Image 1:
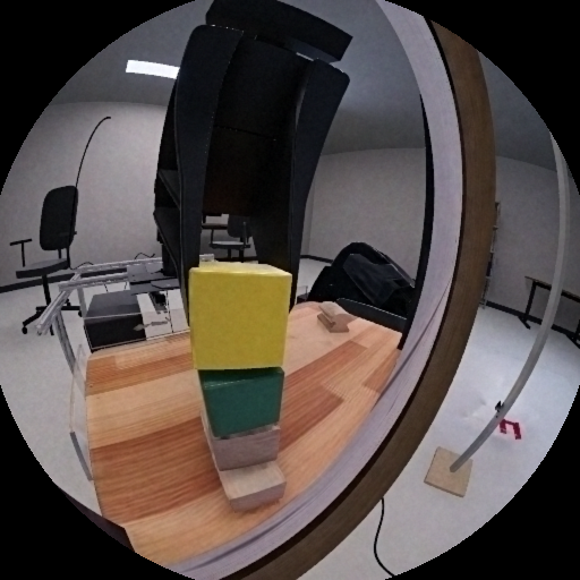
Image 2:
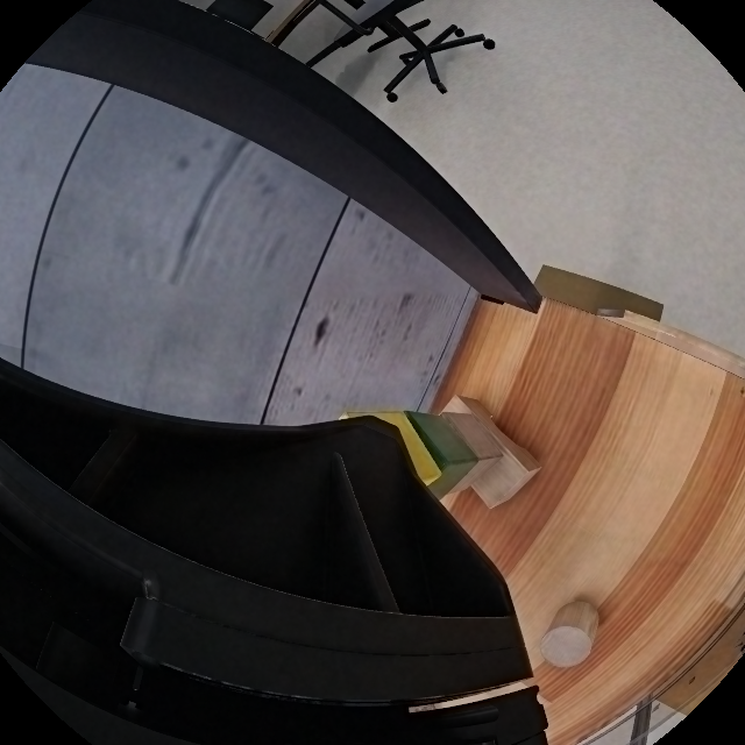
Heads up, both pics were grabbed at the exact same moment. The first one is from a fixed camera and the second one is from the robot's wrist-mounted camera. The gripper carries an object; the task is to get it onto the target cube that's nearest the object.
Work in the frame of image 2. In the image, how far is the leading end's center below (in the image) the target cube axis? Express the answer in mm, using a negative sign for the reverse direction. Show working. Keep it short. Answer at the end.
Leading end at (398, 461), target cube at (402, 460)
Gap along the axis ≈ 2.9 mm
Pushed straight on, it lands at (402, 461)
Its miss has a component of 1.5 px toward the bottom of the picture
Scale that way ≈ 2.52 px/mm
Offset = 1.5 / 2.52 = 0.6 mm
Answer: 0.6
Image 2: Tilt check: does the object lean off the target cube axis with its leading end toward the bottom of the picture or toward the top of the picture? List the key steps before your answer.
Leading end at (398, 461)
10 mm back along its center line: (381, 465)
If it were straight, that would be at (380, 462)
The difference has a component of 2.4 px toward the bottom of the picture
At about 2.73 px/mm, that's 2.4 / 2.73 = 0.9 mm
Its tail end leans asin(0.9 / 10) = 5° that way, so its leading end points toward the top of the picture
Answer: up
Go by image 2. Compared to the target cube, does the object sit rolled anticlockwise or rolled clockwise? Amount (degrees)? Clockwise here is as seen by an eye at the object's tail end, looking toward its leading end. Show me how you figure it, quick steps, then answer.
Across its leading end, its midline runs from (380, 431) to (416, 493)
Matched to the target cube, that would run from (377, 435) to (420, 490)
So it's rolled about 9° clockwise
Answer: clockwise, 9 deg
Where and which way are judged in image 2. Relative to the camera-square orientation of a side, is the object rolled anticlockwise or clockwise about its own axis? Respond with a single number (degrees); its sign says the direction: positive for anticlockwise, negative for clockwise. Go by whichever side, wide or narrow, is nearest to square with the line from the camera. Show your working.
Across its leading end, its midline runs from (380, 431) to (416, 493)
Square to the camera, that would run from (390, 425) to (405, 498)
So it's rolled about 23° anticlockwise
Answer: 23
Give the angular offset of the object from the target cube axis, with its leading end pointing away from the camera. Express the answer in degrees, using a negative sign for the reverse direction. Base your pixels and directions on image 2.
0
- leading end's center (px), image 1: (234, 348)
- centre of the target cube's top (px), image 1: (234, 355)
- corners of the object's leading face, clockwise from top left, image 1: (198, 332), (263, 332), (284, 367), (193, 371)
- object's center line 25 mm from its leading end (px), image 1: (236, 280)
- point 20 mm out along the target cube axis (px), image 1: (233, 305)
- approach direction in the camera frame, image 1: [-0.09, 0.96, 0.27]
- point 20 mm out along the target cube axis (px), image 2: (367, 461)
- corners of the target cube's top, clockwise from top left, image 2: (403, 408), (448, 464), (401, 511), (365, 455)
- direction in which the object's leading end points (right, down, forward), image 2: [0.68, 0.09, 0.73]
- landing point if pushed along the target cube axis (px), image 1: (234, 355)
